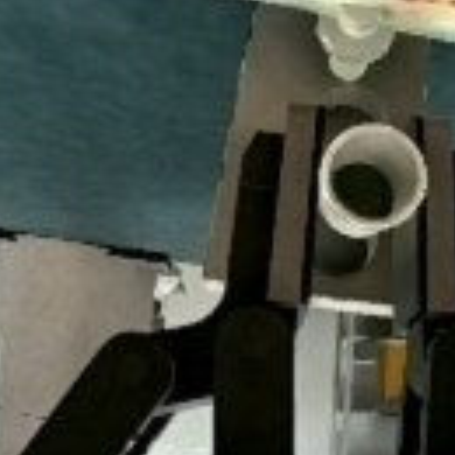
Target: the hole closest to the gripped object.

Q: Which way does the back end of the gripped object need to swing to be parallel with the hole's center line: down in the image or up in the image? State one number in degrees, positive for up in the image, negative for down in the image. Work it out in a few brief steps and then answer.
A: Leading end at [357, 199]
20 mm back along its center line: [372, 177]
If it were straight, that would be at [374, 167]
The difference has a component of 9.8 px down in the image
At about 5.84 px/mm, that's 9.8 / 5.84 = 1.7 mm
Its back end leans asin(1.7 / 20) = 5° that way, so its leading end points up in the image
So: 5
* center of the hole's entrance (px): [337, 235]
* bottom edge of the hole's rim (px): [336, 275]
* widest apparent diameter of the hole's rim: 81 px
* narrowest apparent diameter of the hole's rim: 78 px
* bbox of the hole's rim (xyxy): [296, 197, 377, 275]
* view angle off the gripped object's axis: 13°
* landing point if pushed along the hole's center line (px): [337, 236]
